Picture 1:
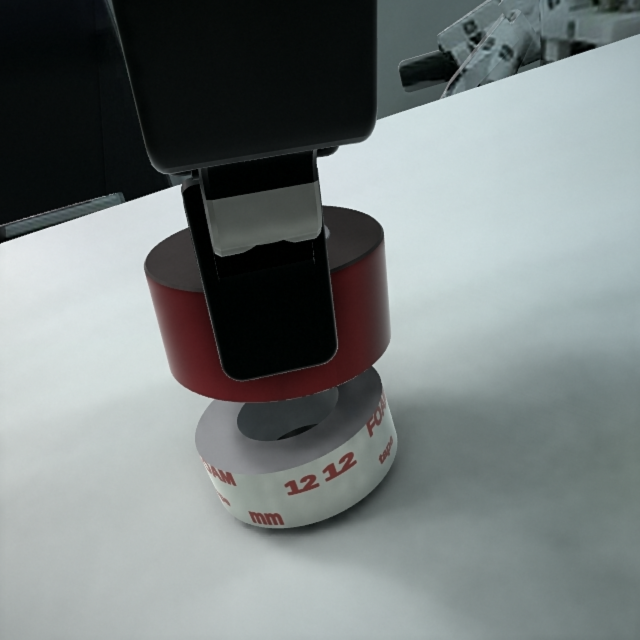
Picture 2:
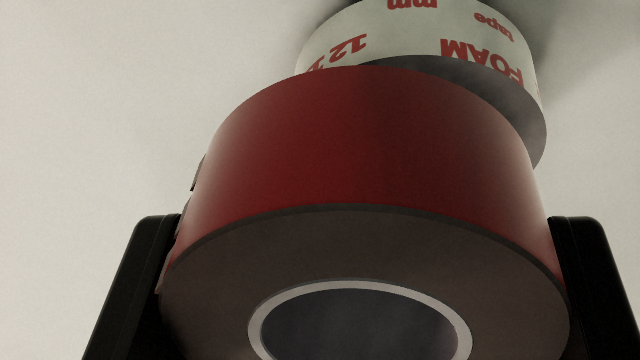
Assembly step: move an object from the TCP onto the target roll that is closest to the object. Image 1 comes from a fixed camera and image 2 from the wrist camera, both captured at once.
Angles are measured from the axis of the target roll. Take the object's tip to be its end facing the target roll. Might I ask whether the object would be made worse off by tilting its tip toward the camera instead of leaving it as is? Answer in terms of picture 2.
No
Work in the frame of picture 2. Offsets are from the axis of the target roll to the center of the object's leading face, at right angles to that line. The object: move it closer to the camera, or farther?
Farther
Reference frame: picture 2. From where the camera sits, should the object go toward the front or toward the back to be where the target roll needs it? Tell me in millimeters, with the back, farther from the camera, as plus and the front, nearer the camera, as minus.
+3.2 mm
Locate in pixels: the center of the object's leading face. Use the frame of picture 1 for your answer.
x=280, y=340
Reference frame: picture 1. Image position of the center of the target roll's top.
x=287, y=405
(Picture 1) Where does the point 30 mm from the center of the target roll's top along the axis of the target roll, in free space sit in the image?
x=245, y=294
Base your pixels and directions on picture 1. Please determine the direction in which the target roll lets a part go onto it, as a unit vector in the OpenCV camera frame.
[0.28, 0.86, 0.44]
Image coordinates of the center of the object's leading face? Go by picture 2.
x=361, y=201
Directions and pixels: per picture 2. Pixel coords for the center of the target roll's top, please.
x=410, y=152
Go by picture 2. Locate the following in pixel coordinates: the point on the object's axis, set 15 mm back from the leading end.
x=358, y=276
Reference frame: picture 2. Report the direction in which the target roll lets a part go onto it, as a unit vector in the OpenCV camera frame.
[0.08, -0.81, 0.58]
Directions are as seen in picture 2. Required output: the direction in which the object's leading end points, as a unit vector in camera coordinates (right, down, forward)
[0.08, -0.70, 0.70]
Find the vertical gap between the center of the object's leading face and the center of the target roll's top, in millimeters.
12.9
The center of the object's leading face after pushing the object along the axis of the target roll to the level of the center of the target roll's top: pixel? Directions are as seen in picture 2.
x=364, y=140
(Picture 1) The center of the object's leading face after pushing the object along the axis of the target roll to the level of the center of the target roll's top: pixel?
x=296, y=383
